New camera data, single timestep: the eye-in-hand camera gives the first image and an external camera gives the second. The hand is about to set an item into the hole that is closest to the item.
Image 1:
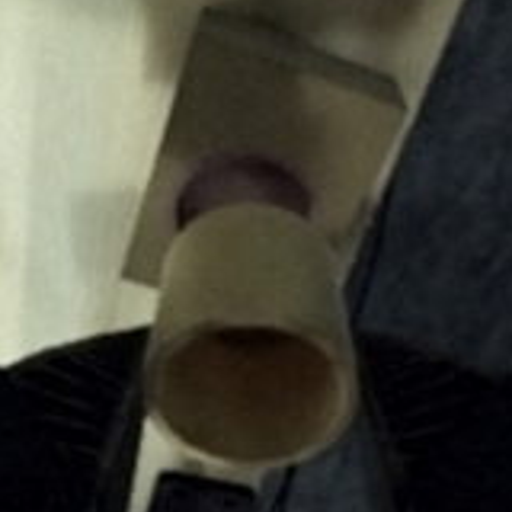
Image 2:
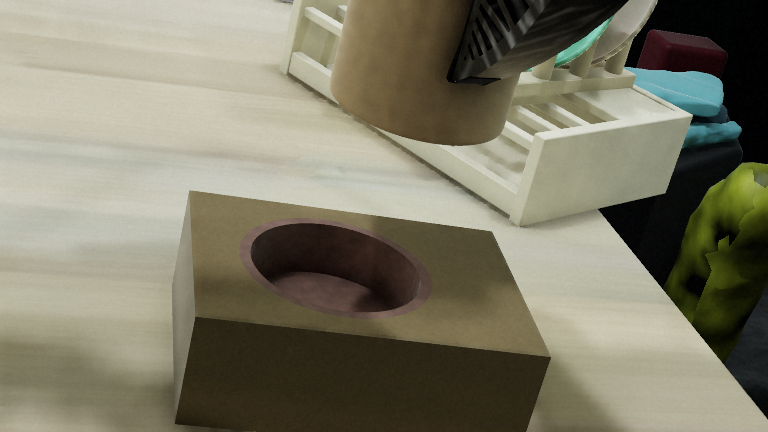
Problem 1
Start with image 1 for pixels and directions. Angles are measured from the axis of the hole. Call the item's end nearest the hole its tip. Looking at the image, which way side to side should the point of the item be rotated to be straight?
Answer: Right
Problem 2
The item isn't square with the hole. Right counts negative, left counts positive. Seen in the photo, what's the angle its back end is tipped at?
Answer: -2°
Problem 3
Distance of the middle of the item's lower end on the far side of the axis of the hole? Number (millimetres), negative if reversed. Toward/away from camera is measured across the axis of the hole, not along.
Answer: -12.8
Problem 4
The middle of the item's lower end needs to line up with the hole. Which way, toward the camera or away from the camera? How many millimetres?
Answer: away, 12.8 mm
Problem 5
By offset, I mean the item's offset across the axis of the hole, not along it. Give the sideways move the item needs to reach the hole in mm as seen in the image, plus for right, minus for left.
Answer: -3.6 mm
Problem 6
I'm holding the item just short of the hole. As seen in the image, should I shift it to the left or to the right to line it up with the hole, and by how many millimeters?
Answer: To the left, 3.6 mm
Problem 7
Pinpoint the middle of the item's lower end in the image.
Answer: (250, 278)
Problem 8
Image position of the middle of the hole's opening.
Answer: (244, 220)
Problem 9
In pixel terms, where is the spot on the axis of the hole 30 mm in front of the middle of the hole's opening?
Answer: (241, 258)
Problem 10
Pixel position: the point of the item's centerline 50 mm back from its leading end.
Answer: (249, 382)
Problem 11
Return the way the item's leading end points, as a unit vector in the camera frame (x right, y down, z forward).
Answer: [0.04, -0.58, 0.81]
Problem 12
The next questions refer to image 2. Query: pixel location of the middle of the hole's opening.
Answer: (336, 265)
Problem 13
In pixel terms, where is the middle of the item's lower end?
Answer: (416, 105)
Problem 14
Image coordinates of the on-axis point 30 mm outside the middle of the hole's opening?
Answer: (355, 187)
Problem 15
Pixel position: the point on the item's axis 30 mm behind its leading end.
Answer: (440, 18)
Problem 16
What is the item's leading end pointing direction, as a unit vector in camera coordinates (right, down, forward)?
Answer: [-0.23, 0.86, 0.45]
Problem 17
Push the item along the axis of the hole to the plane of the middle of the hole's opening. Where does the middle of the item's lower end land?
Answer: (374, 269)
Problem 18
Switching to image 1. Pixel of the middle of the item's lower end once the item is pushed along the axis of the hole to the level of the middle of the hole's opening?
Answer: (254, 194)
